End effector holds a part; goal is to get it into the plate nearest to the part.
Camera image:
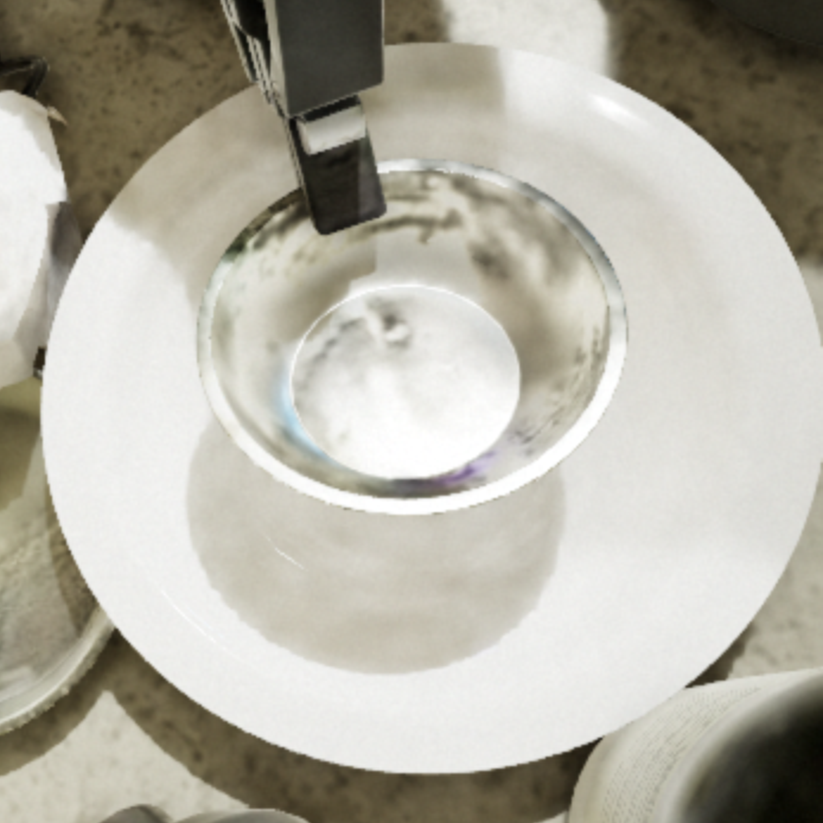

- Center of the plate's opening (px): (401, 385)
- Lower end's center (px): (402, 379)
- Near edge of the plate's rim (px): (417, 719)
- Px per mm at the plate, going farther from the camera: 3.1
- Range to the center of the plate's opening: 40.0 cm
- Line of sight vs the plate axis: 15°

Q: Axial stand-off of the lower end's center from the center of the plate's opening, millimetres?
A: Can't tell exactly at this size: roughly 0 to 23 mm. A closer look would help.
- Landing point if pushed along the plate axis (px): (403, 388)
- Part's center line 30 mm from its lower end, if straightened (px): (401, 350)
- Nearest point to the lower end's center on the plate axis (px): (401, 377)

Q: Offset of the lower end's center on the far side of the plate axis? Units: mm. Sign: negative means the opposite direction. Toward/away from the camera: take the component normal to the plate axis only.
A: -1

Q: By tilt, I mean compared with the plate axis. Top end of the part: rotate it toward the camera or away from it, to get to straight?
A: Toward

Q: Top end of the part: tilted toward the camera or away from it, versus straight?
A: Away
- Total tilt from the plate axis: 14°
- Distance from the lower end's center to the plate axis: 1 mm
